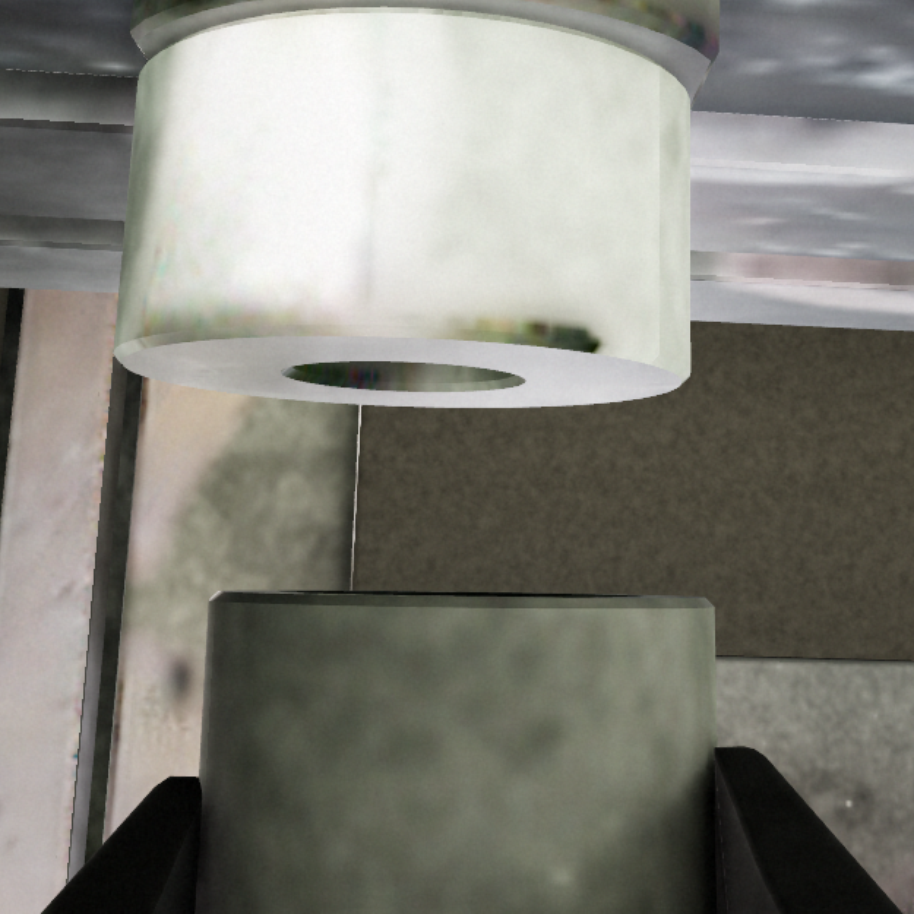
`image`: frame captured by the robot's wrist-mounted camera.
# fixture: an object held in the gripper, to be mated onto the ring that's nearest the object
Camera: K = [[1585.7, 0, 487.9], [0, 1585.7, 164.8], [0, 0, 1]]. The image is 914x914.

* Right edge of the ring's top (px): (688,388)
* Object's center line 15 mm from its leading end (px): (458,829)
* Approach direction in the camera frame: [0.03, -0.97, 0.25]
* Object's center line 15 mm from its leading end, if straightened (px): (454,829)
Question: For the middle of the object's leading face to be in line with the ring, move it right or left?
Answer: Left
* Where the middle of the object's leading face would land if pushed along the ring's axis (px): (469,379)
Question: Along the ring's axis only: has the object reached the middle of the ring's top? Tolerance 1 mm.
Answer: No
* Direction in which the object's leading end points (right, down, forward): [0.01, -0.97, 0.25]
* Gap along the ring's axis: 0.0146 m
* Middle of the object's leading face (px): (462,593)
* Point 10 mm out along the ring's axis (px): (396,523)
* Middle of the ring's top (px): (403,378)
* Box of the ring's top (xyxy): [110, 335, 689, 408]
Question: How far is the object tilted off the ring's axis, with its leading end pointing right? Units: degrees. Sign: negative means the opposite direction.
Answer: -1
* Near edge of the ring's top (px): (397,336)
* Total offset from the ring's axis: 0.0047 m
